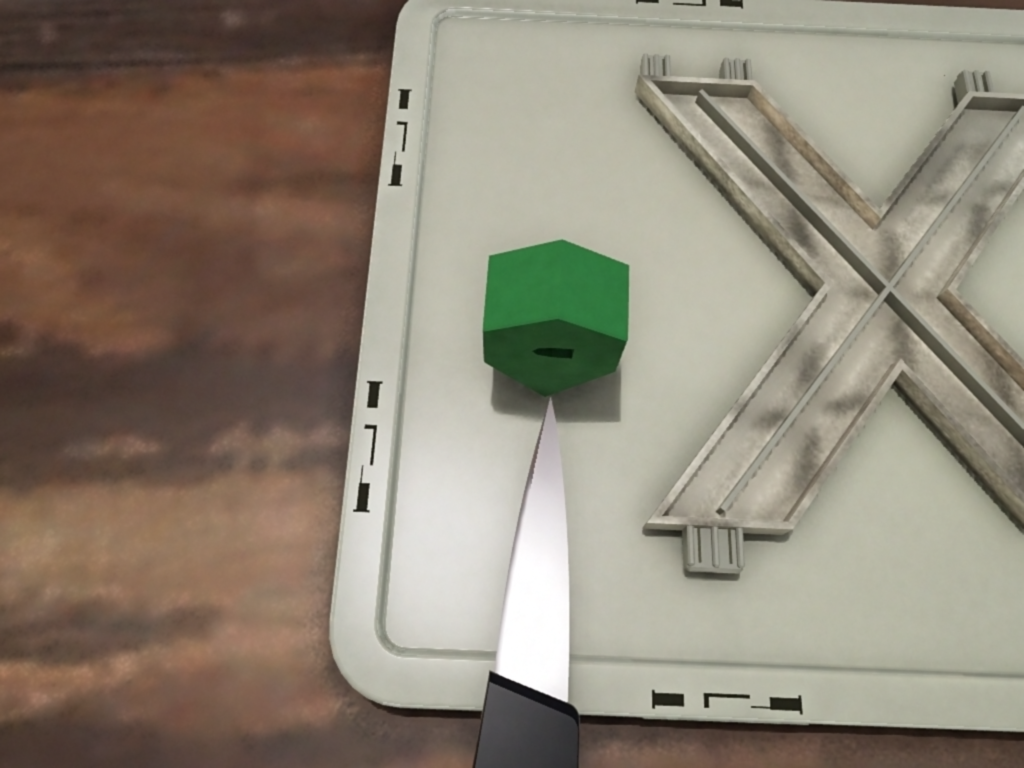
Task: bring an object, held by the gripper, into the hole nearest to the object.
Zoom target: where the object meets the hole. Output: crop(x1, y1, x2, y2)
crop(440, 300, 660, 520)
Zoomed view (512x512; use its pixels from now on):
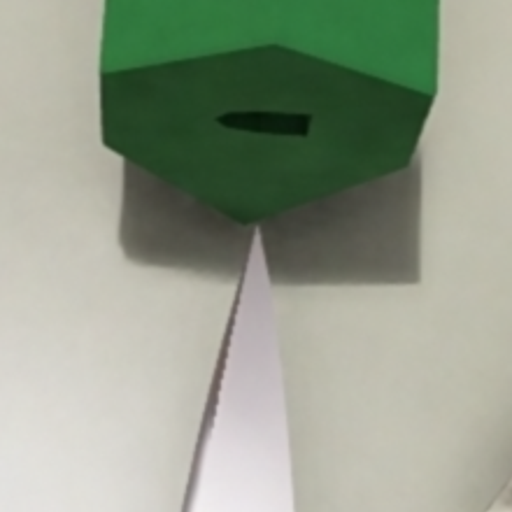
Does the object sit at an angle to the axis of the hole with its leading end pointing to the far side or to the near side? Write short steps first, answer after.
If it were straight, the object would be seen about 70° from end-on
It's seen about 66° from end-on
Its back end leans 70 - 66 = 4° to the near side, so its leading end points to the far side
Answer: Far side
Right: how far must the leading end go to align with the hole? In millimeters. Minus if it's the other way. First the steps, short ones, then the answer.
Leading end at [258, 226], hole at [261, 122]
Gap along the axis ≈ 11.8 mm
Pushed straight in, it lands at [263, 126]
Its miss has a component of 1.9 px right
Scale that way ≈ 9.12 px/mm
Offset = 1.9 / 9.12 = 0.2 mm
Answer: -0.2
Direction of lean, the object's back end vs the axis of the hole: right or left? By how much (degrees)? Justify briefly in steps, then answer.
Leading end at [258, 226]
30 mm back along its center line: [236, 496]
If it were straight, that would be at [243, 502]
The difference has a component of 7.6 px left
At about 9.85 px/mm, that's 7.6 / 9.85 = 0.8 mm
Its back end leans asin(0.8 / 30) = 2° that way, so its leading end points right
Answer: Left, 2°
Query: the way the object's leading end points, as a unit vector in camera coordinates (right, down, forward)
[0.09, -0.90, 0.42]
